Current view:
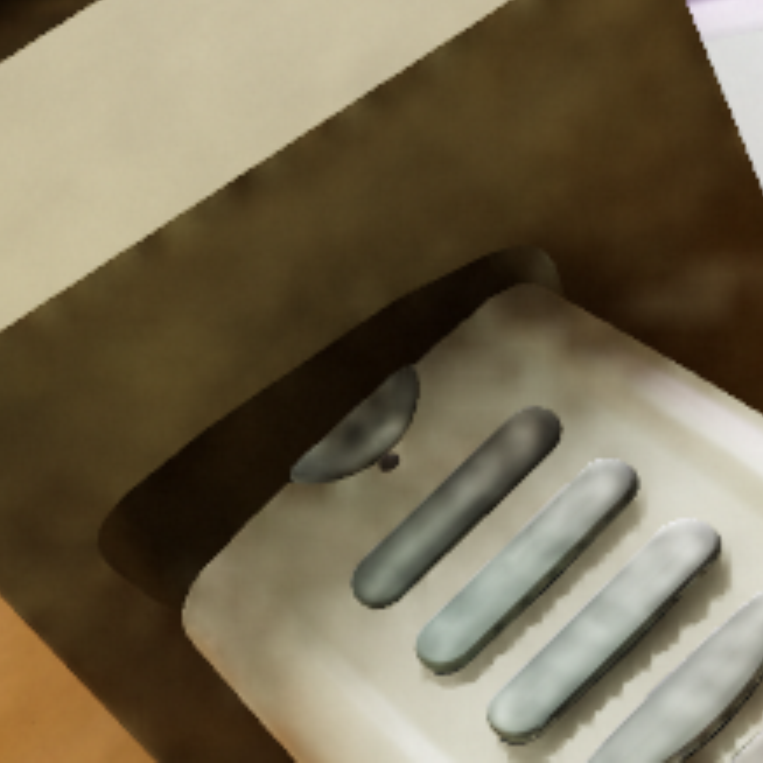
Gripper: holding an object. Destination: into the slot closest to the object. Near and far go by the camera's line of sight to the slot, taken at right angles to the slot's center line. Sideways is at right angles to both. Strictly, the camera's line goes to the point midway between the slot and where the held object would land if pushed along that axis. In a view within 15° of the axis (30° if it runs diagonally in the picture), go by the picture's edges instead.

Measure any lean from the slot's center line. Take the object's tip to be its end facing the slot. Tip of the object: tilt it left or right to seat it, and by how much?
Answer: Right by 13°
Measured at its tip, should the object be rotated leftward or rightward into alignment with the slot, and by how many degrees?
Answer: Rightward, 13°
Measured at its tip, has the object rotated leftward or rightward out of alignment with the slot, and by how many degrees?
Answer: Leftward, 13°
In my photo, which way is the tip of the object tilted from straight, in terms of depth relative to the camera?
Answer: Away from the camera
